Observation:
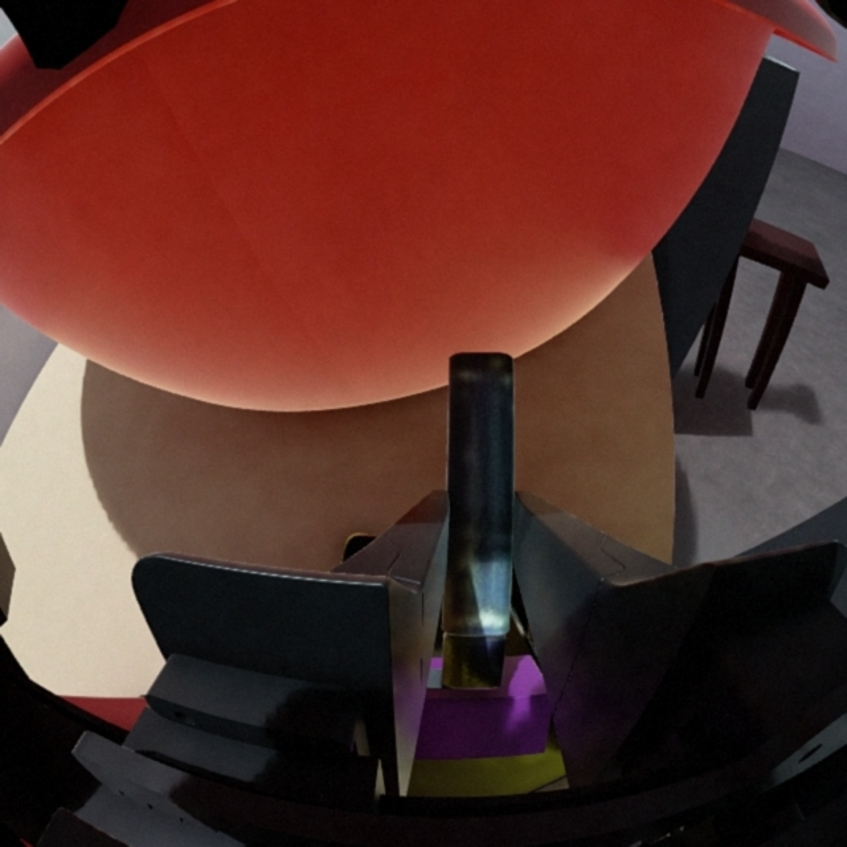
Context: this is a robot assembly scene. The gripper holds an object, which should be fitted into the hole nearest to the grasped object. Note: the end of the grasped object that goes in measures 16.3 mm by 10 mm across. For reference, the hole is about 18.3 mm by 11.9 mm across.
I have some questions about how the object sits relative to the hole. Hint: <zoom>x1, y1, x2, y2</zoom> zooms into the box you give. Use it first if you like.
<zoom>340, 430, 650, 740</zoom>
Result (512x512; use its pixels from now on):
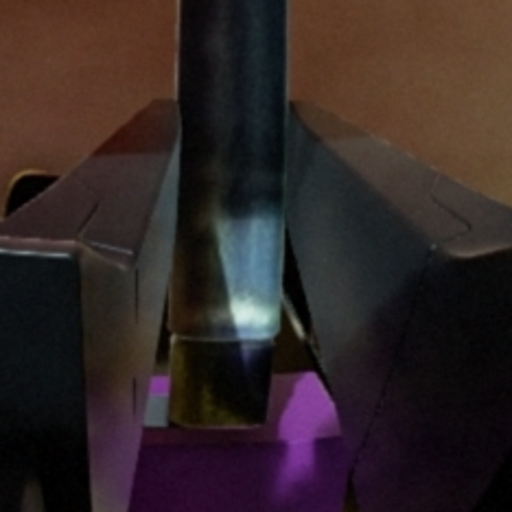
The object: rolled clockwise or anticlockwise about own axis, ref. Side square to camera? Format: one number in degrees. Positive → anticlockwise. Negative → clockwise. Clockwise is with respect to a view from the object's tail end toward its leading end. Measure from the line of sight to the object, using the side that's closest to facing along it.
1.1
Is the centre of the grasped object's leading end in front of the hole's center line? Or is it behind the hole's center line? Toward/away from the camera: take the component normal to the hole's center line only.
In front
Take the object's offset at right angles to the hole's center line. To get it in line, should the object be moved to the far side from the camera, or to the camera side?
To the far side from the camera, 10 mm.
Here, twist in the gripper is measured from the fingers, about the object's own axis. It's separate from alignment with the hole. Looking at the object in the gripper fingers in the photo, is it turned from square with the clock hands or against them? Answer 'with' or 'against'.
with
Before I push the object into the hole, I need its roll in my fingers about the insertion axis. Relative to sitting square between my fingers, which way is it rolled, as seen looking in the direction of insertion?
Clockwise
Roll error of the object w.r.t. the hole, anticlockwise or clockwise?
Clockwise
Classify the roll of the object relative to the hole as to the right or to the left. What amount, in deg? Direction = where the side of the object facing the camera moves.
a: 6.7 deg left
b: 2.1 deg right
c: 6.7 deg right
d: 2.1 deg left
a
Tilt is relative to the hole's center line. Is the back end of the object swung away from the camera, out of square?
Yes
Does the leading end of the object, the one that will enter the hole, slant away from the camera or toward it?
toward
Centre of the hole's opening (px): (177,410)
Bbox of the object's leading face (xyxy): [167, 405, 267, 432]
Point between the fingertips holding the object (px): (220,131)
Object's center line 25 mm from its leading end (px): (225,279)
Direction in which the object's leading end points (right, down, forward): [-0.03, 0.99, -0.16]
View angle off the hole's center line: 61.6 deg
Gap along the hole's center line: 4 mm
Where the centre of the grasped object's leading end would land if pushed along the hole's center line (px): (216,438)
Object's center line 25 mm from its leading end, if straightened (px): (225,281)
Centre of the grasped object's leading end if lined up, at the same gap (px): (178,391)
